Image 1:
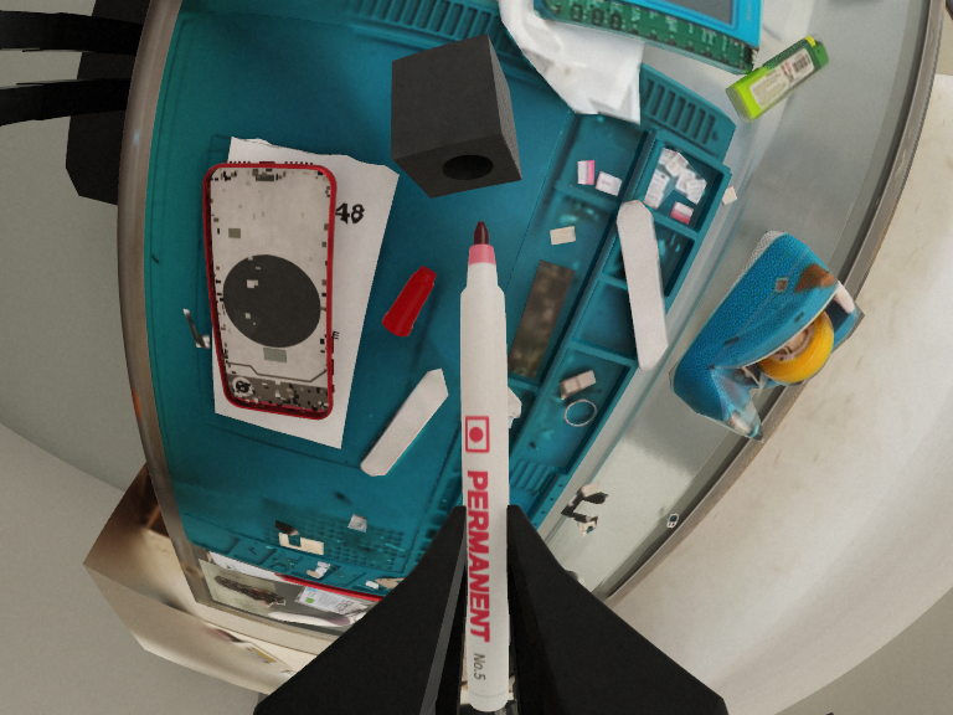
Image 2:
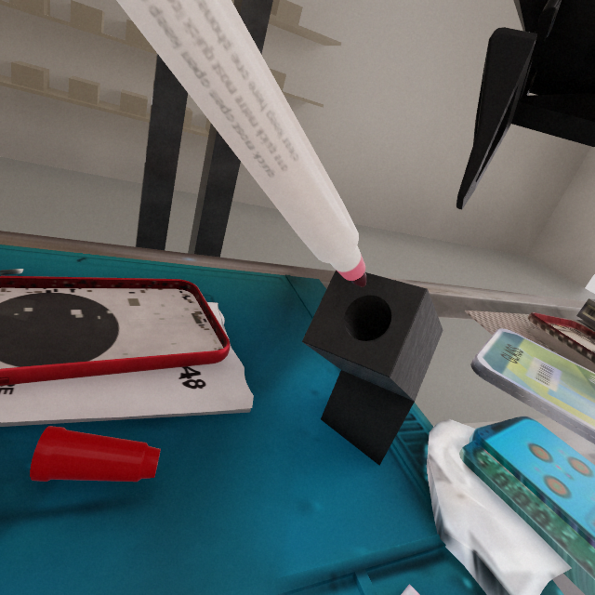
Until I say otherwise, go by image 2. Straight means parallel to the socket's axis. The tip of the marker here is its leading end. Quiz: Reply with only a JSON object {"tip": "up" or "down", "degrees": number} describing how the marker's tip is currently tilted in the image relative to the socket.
{"tip": "down", "degrees": 4.0}

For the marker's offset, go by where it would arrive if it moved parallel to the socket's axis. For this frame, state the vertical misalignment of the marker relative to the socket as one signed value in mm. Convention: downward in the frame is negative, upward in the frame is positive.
+2 mm

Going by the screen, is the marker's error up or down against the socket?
The error is up on the screen.

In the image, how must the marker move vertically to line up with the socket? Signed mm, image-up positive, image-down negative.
-2 mm

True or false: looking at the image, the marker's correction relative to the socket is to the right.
False

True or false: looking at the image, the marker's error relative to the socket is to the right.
True
